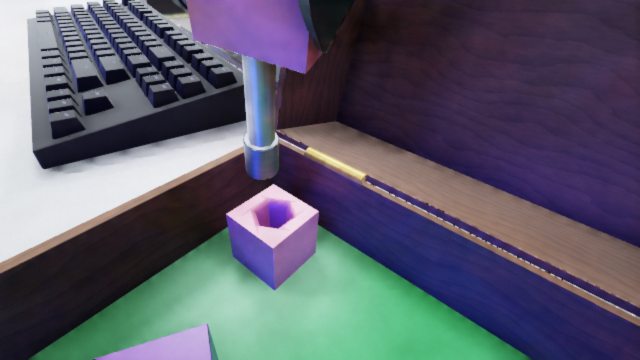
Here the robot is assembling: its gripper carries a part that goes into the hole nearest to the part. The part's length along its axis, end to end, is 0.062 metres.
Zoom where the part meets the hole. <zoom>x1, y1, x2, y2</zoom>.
<zoom>90, 0, 370, 280</zoom>
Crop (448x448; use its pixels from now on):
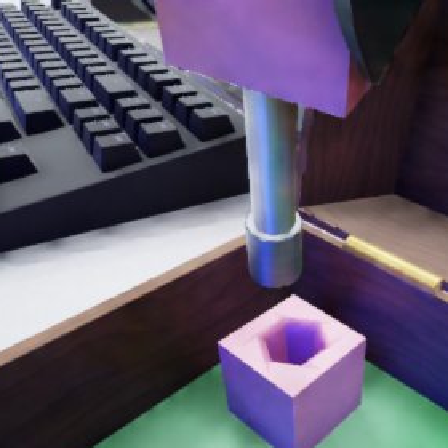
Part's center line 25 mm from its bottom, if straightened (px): (269, 163)
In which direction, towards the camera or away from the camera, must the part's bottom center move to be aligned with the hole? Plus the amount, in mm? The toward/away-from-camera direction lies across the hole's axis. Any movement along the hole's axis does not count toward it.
0.6 mm towards
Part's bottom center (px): (275, 269)
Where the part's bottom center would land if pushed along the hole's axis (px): (279, 339)
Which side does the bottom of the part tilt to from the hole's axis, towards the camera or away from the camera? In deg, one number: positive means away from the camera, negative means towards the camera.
11
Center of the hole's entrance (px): (293, 340)
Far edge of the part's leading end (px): (275, 251)
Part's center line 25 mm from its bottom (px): (272, 176)
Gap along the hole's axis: 21.1 mm
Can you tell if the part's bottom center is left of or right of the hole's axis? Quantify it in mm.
3.2 mm left
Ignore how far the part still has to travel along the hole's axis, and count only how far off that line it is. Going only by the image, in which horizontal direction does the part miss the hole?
Leftward
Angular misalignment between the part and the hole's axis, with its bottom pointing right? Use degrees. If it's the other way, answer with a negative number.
-1
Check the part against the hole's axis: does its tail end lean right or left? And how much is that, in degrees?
1 degree right
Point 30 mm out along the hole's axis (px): (289, 236)
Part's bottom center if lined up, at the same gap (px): (290, 270)
